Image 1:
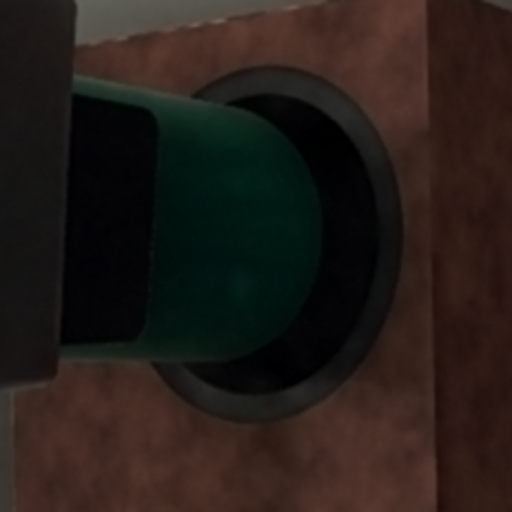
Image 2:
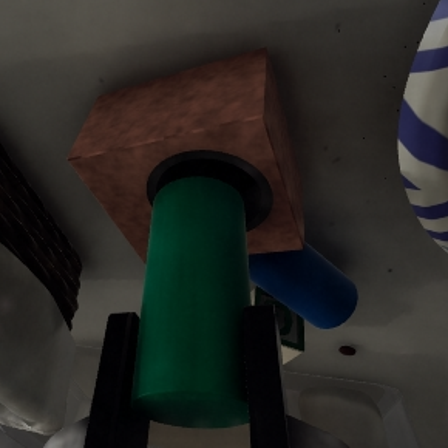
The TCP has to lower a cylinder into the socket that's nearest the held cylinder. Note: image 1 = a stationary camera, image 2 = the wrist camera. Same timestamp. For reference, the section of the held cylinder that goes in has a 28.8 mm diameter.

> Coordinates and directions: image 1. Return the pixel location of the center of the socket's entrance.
[256, 244]

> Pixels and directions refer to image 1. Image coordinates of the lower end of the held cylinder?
[214, 234]

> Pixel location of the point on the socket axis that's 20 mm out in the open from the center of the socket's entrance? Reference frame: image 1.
[136, 224]

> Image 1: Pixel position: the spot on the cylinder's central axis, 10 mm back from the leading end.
[162, 228]

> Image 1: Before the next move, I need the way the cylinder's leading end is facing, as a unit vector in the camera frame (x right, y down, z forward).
[0.41, -0.03, 0.91]

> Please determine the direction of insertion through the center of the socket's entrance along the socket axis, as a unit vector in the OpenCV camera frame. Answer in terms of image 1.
[0.50, 0.02, 0.87]

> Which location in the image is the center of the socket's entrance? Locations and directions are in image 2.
[208, 198]

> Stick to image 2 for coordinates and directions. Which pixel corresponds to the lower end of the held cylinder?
[198, 207]

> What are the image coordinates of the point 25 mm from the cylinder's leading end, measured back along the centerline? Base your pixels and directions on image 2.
[196, 275]

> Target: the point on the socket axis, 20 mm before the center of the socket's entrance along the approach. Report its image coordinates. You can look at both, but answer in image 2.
[200, 248]

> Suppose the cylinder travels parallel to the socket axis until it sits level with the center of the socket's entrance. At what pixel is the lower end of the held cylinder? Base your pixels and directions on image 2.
[199, 197]

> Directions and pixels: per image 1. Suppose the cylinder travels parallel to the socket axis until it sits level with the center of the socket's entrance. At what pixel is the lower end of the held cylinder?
[239, 238]

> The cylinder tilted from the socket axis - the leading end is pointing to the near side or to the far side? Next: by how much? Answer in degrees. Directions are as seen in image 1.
6.3 degrees to the far side

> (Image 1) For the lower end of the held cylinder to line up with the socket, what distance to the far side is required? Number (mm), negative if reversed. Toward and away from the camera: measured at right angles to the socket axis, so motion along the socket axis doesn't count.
-2.6

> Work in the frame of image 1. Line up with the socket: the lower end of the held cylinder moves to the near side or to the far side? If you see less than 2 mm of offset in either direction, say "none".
near side

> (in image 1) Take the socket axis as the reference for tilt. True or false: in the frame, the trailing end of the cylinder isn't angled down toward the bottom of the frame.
False

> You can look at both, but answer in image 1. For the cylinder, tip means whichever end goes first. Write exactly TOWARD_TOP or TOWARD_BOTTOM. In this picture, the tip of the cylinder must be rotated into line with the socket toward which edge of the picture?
TOWARD_BOTTOM

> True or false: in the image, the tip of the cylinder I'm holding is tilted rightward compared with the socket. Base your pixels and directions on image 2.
False

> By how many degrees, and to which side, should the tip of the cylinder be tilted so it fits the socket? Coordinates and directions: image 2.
6.5° to the right
